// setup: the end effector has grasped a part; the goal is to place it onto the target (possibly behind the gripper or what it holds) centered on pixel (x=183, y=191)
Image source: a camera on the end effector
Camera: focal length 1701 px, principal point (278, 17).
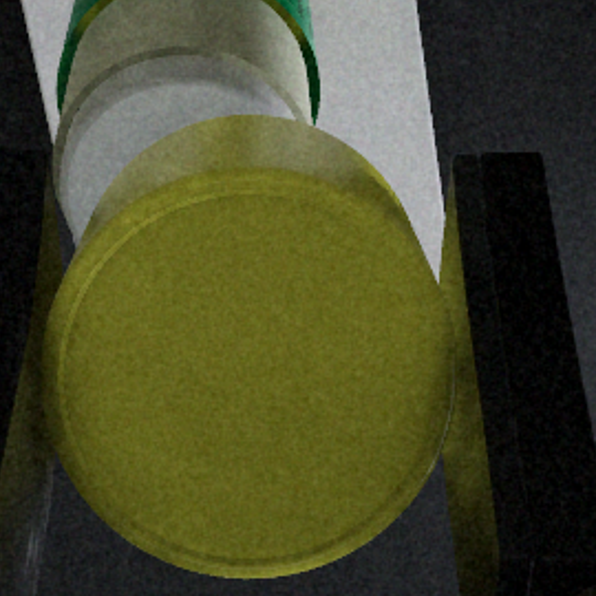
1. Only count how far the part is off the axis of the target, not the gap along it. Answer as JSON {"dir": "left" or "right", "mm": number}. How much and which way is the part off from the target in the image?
{"dir": "right", "mm": 6}
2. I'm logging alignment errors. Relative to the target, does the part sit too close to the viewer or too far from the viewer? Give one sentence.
It sits too close to the viewer.
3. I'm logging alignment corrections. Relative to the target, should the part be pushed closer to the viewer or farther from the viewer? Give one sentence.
It should be pushed farther from the viewer.
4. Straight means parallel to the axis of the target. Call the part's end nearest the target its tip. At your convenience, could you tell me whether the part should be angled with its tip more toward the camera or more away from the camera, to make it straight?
Toward
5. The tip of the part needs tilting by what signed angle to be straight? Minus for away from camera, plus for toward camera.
+17°
